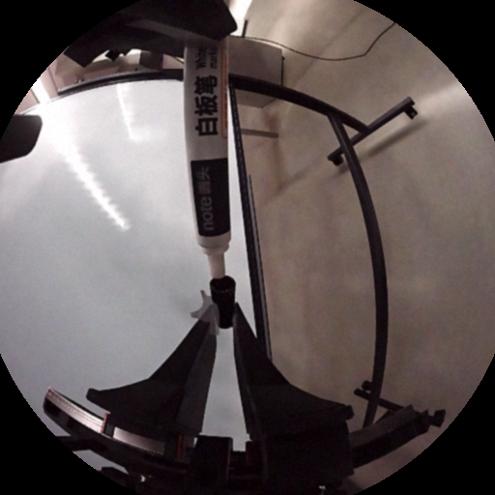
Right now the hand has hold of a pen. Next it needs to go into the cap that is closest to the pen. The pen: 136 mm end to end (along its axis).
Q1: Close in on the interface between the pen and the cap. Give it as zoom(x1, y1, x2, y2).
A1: zoom(170, 210, 270, 310)
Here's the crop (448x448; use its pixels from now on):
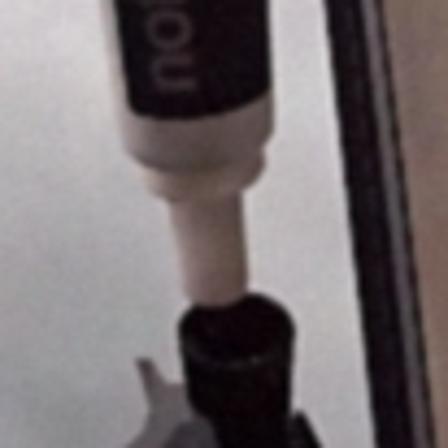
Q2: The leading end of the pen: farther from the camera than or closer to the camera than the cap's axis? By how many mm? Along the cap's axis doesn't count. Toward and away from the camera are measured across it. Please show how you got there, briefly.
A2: Leading end at (222, 336), cap at (235, 327)
Gap along the axis ≈ 3.3 mm
Pushed straight in, it lands at (223, 356)
Its miss has a component of 29.1 px closer to the camera
Scale that way ≈ 5.81 px/mm
Offset = 29.1 / 5.81 = 5.0 mm
=> Closer, 5.0 mm
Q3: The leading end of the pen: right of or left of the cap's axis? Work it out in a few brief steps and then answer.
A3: Leading end at (222, 336), cap at (235, 327)
Gap along the axis ≈ 3.3 mm
Pushed straight in, it lands at (223, 356)
Its miss has a component of 13.5 px left
Scale that way ≈ 8.49 px/mm
Offset = 13.5 / 8.49 = 1.6 mm
=> Left
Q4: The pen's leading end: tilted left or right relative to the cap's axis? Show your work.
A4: Leading end at (222, 336)
30 mm back along its center line: (194, 100)
If it were straight, that would be at (212, 99)
The difference has a component of 18.3 px left
At about 10.79 px/mm, that's 18.3 / 10.79 = 1.7 mm
Its back end leans asin(1.7 / 30) = 3° that way, so its leading end points right
=> Right
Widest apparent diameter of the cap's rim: 97 px
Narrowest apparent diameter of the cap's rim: 65 px
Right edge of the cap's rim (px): (284, 325)
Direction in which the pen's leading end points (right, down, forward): [0.00, 0.85, 0.53]
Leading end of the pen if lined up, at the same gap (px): (235, 306)
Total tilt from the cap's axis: 3°
